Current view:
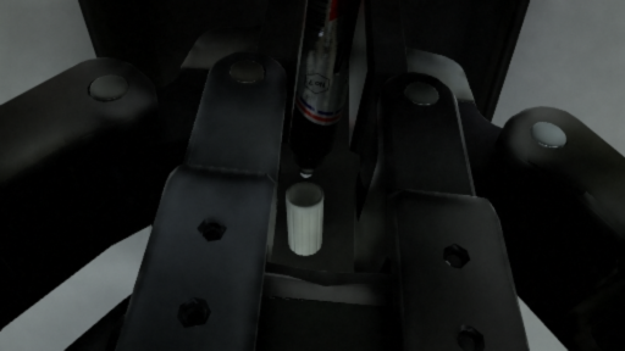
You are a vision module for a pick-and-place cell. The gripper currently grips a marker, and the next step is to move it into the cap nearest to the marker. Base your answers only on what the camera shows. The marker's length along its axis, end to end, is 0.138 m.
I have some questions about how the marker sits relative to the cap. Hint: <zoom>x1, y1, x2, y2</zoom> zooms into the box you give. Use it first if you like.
<zoom>230, 90, 360, 220</zoom>
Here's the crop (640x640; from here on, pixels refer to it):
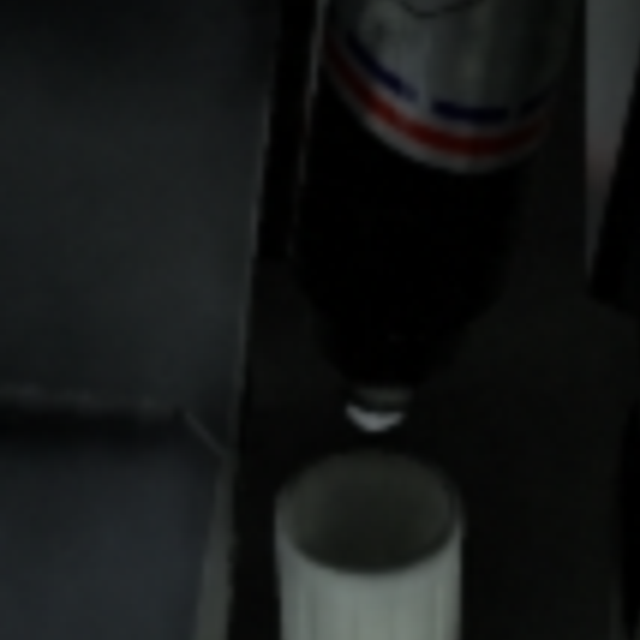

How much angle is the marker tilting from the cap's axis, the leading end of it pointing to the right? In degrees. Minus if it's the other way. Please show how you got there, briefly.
Leading end at (373, 422)
30 mm back along its center line: (413, 153)
If it were straight, that would be at (368, 64)
The difference has a component of 42.2 px to the right
At about 16.45 px/mm, that's 42.2 / 16.45 = 2.6 mm
Its tail end leans asin(2.6 / 30) = 5° that way, so its leading end points to the left
Answer: -5

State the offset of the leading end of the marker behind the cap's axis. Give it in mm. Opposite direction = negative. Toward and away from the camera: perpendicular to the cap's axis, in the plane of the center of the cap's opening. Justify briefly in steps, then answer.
Leading end at (373, 422), cap at (368, 505)
Gap along the axis ≈ 8.2 mm
Pushed straight in, it lands at (374, 505)
Its miss has a component of 0.2 px away from the viewer
Scale that way ≈ 9.64 px/mm
Offset = 0.2 / 9.64 = 0.0 mm
Answer: 0.0

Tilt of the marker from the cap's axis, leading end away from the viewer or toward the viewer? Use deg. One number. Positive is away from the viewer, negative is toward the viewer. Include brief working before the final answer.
Leading end at (373, 422)
30 mm back along its center line: (413, 153)
If it were straight, that would be at (368, 64)
The difference has a component of 73.7 px toward the viewer
At about 9.49 px/mm, that's 73.7 / 9.49 = 7.8 mm
Its tail end leans asin(7.8 / 30) = 15° that way, so its leading end points away from the viewer
Answer: 15

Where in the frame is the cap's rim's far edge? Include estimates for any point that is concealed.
(368, 450)

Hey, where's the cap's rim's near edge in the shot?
(369, 563)

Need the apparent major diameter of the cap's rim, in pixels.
159

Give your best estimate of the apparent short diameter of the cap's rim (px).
111

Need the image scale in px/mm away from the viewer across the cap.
9.6

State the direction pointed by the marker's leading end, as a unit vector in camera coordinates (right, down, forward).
[-0.09, 0.54, 0.84]
